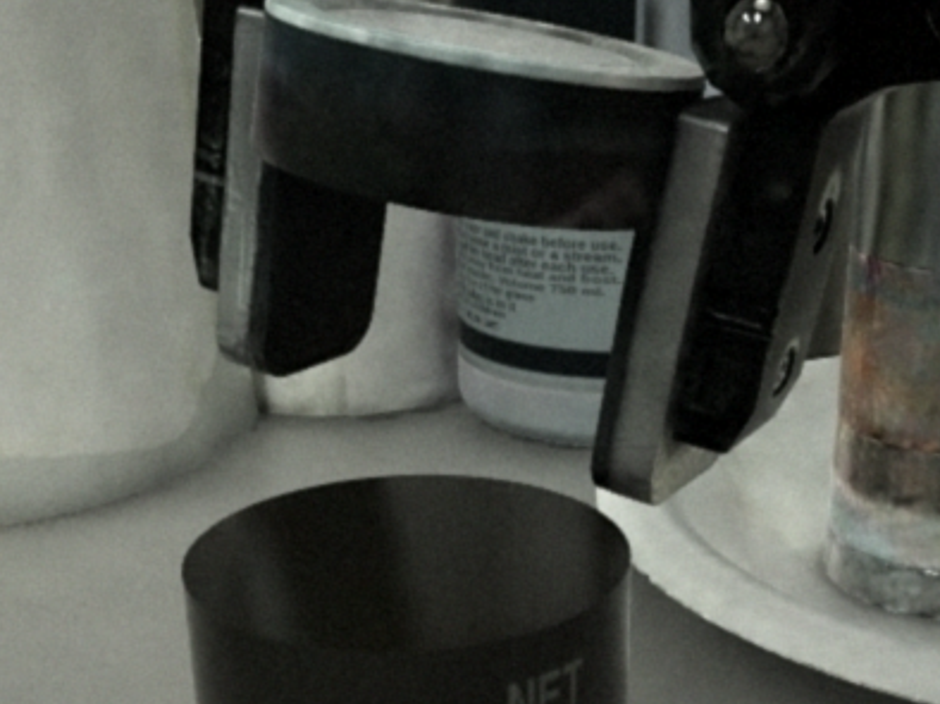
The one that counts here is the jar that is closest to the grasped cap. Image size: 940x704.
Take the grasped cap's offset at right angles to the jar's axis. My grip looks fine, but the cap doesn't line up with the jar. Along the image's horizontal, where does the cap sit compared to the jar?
To the right of it.

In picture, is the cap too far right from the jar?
Yes

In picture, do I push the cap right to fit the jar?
No

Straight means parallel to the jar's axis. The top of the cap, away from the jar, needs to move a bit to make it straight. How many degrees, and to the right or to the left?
10° to the left

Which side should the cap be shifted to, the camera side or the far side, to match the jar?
The camera side, 20.5 mm.

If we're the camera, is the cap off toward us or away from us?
away from us
